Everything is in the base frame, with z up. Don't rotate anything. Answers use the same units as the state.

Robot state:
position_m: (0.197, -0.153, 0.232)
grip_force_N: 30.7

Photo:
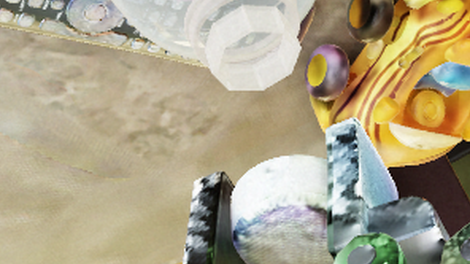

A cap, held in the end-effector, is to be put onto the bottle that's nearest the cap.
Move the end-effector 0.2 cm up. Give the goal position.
(0.197, -0.153, 0.234)
